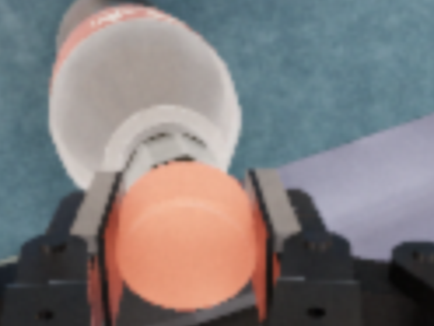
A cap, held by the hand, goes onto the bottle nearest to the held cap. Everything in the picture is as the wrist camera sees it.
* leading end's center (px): (185, 214)
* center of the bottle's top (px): (180, 198)
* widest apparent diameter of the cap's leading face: 129 px
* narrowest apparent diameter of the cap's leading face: 105 px
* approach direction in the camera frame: [-0.23, -0.31, 0.92]
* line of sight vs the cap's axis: 36 degrees
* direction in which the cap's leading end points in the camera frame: [-0.07, -0.50, 0.86]
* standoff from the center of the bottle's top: 5.3 mm
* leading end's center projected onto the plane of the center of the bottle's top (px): (182, 205)
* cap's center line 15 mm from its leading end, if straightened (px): (197, 243)
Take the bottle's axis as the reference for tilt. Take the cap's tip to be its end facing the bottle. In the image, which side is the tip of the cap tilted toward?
Right
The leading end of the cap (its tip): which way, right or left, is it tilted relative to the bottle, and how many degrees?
Right, 12°
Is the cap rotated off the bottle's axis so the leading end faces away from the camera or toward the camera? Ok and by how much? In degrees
toward, 8 degrees
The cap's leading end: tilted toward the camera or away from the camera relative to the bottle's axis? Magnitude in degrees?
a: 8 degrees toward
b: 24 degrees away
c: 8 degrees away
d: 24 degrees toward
a
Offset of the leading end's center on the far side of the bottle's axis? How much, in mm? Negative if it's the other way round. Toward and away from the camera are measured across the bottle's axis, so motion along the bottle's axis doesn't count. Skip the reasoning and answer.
1.8
